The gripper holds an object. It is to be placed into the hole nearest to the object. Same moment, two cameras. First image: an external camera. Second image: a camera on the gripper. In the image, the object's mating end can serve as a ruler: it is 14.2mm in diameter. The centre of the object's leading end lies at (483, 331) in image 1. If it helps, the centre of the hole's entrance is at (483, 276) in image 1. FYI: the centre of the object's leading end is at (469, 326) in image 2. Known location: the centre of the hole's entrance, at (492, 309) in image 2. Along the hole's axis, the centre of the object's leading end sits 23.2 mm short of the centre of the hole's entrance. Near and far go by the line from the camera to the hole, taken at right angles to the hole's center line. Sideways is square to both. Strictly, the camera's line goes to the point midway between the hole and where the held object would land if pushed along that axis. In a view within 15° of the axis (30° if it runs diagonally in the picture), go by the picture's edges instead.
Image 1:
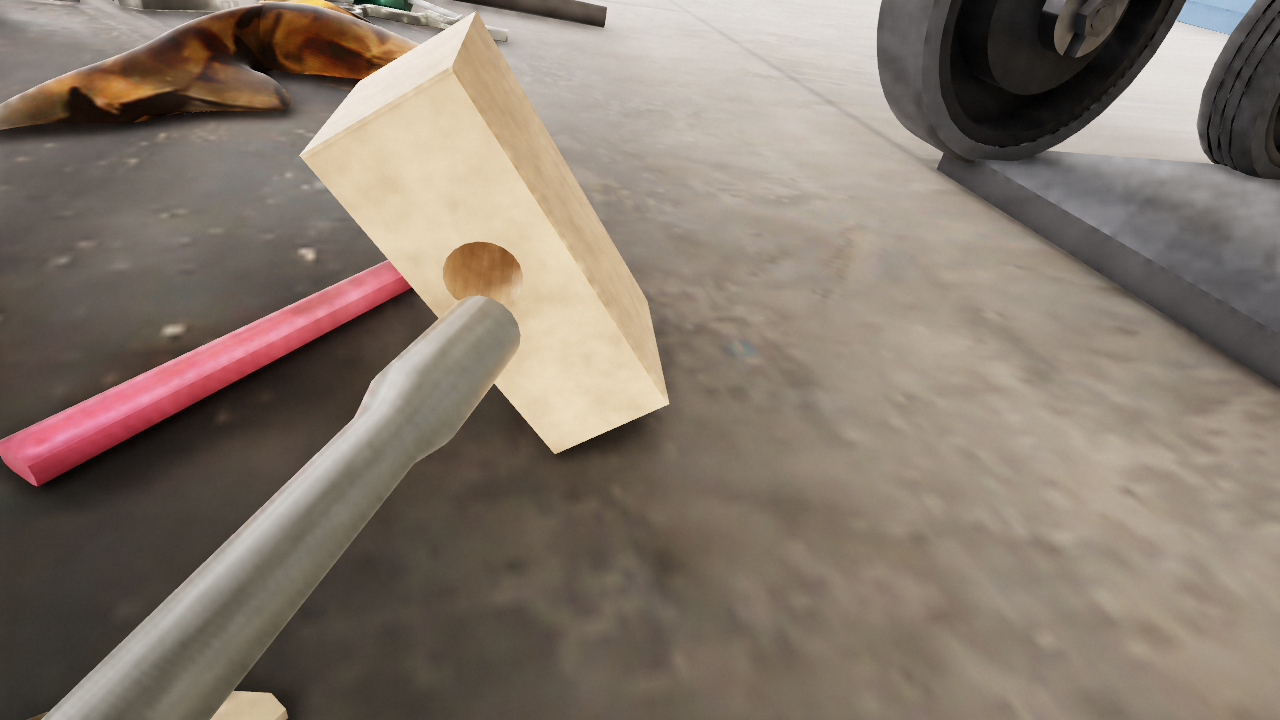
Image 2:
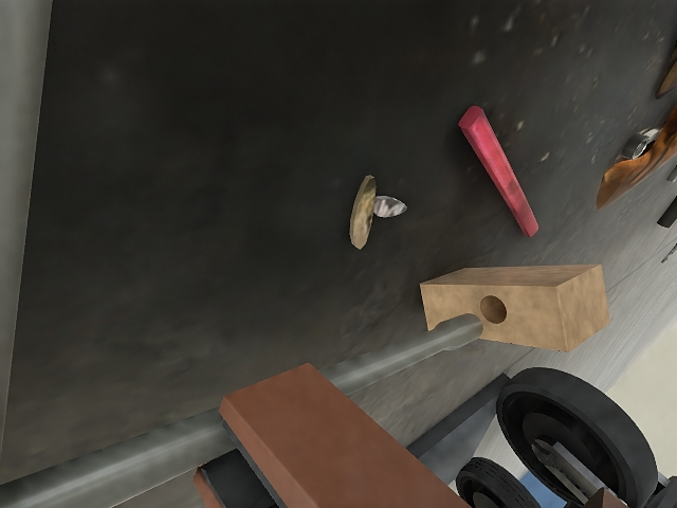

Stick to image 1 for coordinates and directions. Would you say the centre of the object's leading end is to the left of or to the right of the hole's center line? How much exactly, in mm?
1.6 mm right
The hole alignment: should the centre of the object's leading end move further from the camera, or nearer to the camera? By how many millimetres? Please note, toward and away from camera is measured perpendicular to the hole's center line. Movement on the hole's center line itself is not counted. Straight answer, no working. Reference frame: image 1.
2.2 mm further
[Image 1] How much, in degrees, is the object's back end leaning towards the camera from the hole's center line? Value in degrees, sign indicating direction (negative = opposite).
6
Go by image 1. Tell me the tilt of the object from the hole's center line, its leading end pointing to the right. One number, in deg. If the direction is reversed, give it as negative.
18
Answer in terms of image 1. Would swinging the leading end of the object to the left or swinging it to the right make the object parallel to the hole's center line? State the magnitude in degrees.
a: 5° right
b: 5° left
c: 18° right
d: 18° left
d
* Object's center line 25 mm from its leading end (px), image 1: (422, 399)
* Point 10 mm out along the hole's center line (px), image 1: (479, 302)
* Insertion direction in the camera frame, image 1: [-0.11, -0.61, 0.79]
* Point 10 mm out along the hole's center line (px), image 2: (482, 314)
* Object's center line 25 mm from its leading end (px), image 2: (450, 334)
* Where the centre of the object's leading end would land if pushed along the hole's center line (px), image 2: (494, 314)
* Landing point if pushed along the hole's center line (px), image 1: (491, 269)
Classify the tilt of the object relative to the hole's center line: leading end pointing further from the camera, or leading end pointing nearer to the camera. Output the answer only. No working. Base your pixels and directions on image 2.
Further
